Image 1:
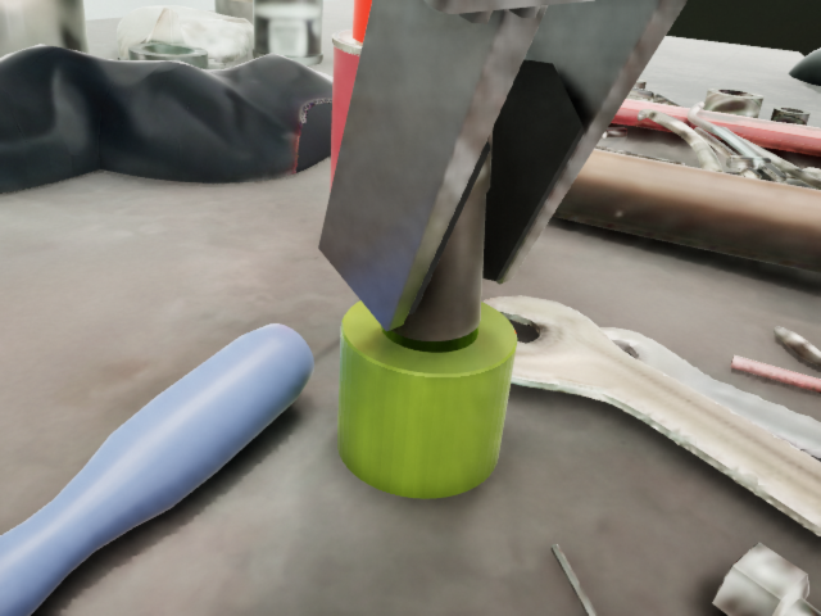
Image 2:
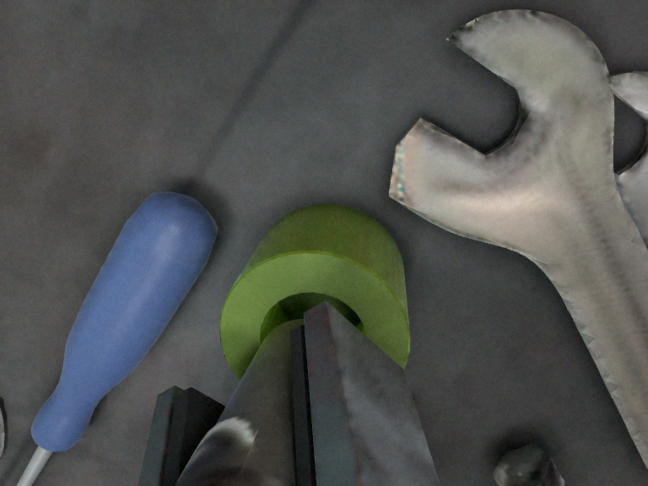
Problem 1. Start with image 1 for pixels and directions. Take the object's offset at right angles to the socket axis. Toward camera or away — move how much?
3.2 mm away from the camera.
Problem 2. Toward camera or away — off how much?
3.2 mm toward the camera.
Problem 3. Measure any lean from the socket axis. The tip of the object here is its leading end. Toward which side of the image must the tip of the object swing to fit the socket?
Left
